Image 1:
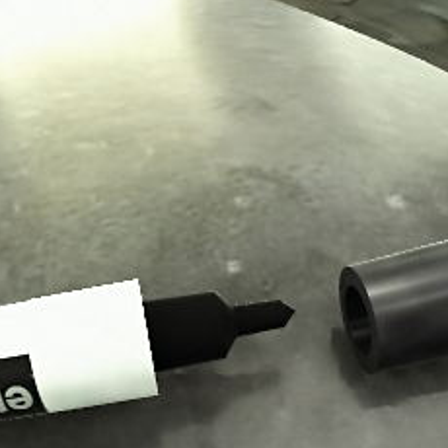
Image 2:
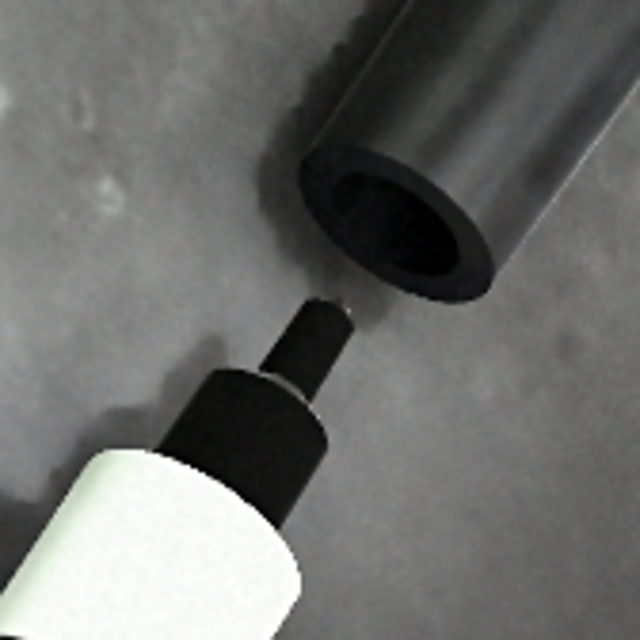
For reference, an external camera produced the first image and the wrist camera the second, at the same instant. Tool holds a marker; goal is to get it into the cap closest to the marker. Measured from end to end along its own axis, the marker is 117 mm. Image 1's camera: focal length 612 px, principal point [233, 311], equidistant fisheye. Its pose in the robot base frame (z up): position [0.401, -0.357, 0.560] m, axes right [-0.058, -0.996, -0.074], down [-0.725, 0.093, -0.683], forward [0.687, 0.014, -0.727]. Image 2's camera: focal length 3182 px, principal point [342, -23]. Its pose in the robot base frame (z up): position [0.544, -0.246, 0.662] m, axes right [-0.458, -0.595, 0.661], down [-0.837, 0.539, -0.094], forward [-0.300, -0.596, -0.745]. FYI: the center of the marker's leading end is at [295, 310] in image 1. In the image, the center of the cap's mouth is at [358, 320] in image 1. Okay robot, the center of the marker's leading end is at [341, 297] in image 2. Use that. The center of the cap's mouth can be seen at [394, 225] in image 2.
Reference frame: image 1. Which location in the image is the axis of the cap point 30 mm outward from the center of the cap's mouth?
[155, 368]
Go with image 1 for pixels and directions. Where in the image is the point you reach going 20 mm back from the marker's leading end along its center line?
[154, 335]
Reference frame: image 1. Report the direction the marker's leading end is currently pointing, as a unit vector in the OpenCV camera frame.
[0.97, -0.17, 0.15]
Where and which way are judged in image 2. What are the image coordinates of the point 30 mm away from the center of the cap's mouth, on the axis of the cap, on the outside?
[165, 551]
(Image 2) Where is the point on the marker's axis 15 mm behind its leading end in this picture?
[235, 462]
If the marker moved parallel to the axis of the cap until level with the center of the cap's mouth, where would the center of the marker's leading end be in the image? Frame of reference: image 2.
[407, 203]
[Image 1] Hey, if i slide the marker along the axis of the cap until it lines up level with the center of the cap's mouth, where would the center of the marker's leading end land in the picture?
[354, 297]
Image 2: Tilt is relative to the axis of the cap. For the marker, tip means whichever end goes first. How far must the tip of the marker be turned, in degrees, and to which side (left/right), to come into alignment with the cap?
2 degrees, right
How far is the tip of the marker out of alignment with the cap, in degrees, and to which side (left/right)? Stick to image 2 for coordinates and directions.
2 degrees, left
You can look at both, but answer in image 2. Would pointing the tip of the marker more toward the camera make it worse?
No
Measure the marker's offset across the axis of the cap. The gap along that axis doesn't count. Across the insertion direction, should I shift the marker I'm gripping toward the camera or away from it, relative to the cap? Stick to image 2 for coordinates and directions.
I should shift it away from the camera.
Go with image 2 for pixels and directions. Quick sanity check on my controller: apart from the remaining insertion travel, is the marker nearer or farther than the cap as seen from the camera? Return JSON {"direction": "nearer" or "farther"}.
{"direction": "nearer"}
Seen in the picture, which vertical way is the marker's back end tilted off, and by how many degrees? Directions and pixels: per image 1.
Up, 3°
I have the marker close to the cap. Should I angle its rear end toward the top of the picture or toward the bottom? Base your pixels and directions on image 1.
Bottom
